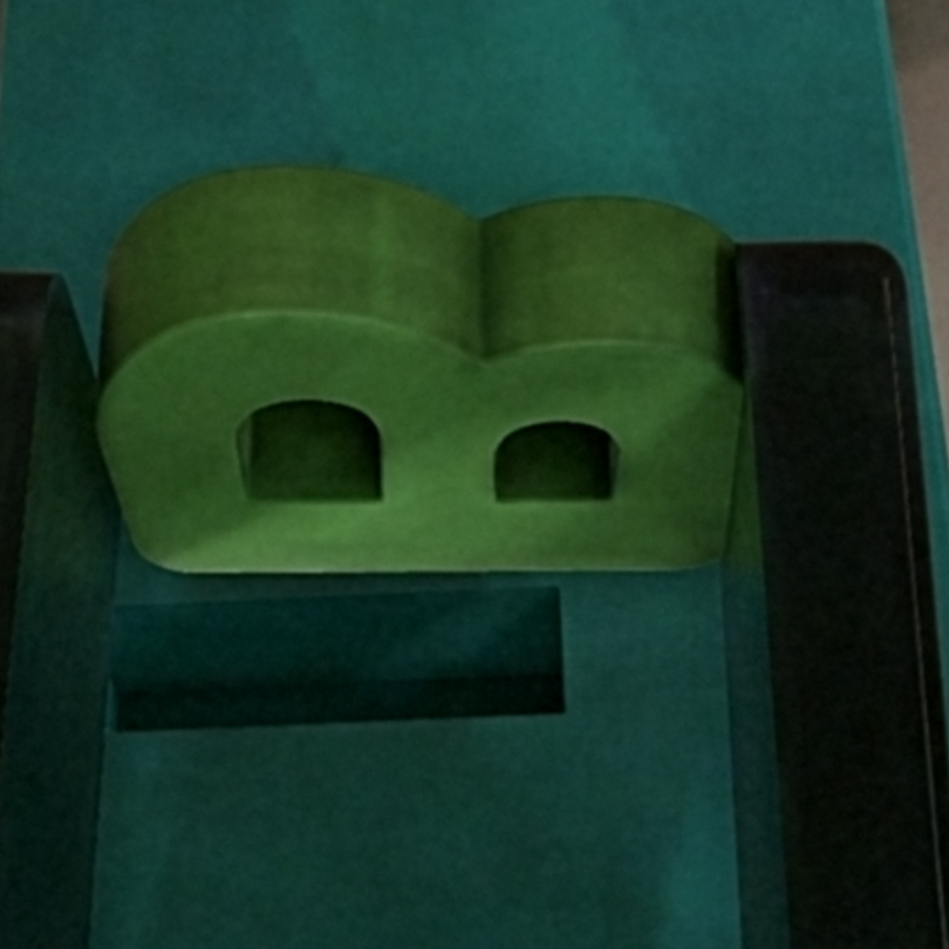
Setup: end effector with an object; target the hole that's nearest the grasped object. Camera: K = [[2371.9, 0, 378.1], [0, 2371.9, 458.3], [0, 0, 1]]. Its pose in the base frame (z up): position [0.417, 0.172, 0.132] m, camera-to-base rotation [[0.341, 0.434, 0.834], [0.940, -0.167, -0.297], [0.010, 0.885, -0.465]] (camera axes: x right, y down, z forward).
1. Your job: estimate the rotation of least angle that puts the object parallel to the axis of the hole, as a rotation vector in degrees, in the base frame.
[0, 2, 3]
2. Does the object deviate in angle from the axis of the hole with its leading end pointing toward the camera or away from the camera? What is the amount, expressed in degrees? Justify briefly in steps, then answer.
If it were straight, the object would be seen about 27° from end-on
It's seen about 28° from end-on
Its tail end leans 28 - 27 = 1° away from the camera, so its leading end points toward the camera
=> Toward, 1°
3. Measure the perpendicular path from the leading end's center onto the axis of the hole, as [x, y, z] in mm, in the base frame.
[-2.5, -9.0, -4.4]
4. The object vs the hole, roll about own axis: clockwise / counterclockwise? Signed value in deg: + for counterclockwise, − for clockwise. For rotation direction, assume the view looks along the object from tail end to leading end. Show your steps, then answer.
Across its leading end, its midline runs from (153, 506) to (715, 503)
Matched to the hole, that would run from (152, 510) to (715, 498)
So it's rolled about 1° clockwise
=> -1
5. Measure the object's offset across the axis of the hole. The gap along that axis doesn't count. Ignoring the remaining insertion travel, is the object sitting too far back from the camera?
No.
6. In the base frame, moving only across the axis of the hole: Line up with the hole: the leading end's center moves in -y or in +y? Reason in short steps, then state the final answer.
Move right ≈ -8.5 mm, along [0.26, 0.95, -0.17]
Move away from the camera ≈ 6.0 mm, along [-0.05, -0.17, -0.98]
y: -8.5 × 0.95 + 6.0 × -0.17 = -9.1 mm
=> -y
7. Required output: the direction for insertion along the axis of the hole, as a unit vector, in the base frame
[0.96, -0.26, 0.00]
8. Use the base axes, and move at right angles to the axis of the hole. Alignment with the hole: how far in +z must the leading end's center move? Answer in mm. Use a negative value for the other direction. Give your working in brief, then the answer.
Move right ≈ -8.5 mm, along [0.26, 0.95, -0.17]
Move away from the camera ≈ 6.0 mm, along [-0.05, -0.17, -0.98]
z: -8.5 × -0.17 + 6.0 × -0.98 = -4.4 mm
=> -4.4
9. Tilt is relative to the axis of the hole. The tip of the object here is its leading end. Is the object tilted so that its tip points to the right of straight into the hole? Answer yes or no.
no
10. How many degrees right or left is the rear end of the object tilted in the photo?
4° right.
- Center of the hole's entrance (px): (317, 659)
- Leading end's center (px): (433, 504)
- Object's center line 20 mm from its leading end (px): (432, 297)
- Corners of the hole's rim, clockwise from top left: (78, 607), (559, 585), (566, 712), (72, 733)
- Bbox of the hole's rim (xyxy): [72, 585, 566, 733]
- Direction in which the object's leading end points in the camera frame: [0.02, 0.49, 0.87]
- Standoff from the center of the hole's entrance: 30.6 mm
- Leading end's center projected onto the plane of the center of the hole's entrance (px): (462, 717)
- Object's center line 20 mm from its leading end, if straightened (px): (407, 308)
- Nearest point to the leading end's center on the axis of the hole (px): (258, 438)
